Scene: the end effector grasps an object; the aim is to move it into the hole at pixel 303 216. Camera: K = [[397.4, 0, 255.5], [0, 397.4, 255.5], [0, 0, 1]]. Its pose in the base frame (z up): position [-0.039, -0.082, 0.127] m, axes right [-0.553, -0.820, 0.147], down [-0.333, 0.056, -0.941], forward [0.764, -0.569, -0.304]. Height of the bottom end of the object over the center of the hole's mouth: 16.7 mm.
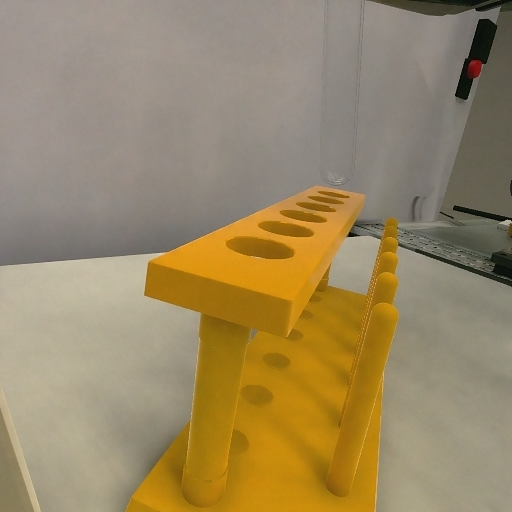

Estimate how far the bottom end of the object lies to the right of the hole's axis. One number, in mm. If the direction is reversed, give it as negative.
11.6

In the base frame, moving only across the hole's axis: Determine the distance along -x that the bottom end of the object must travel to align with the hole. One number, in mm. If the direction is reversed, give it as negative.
-11.2

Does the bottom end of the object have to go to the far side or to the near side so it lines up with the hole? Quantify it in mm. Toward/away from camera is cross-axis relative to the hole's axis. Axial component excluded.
Hard to tell from this view: somewhere between 4.0 mm to the near side and 6.0 mm to the far side. A closer look or another angle would help.

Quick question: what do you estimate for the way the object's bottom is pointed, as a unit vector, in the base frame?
[-0.08, -0.14, -0.99]

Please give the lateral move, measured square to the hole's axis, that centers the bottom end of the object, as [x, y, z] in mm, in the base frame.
[11.2, 5.3, 0.0]

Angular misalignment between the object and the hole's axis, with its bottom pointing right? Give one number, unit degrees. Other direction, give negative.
9.2

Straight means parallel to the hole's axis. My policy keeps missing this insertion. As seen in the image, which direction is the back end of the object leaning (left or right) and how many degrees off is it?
Left, 9.2 degrees

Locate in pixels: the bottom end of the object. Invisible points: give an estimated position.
(336, 185)

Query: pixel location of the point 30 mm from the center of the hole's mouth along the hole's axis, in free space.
(315, 150)

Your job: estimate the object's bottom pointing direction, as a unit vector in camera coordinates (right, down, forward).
[0.02, 0.95, 0.32]

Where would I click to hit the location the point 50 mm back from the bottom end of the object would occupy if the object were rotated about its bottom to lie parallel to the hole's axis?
(362, 61)

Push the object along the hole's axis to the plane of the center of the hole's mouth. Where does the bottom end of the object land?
(328, 222)

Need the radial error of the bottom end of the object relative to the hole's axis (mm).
12.4 mm
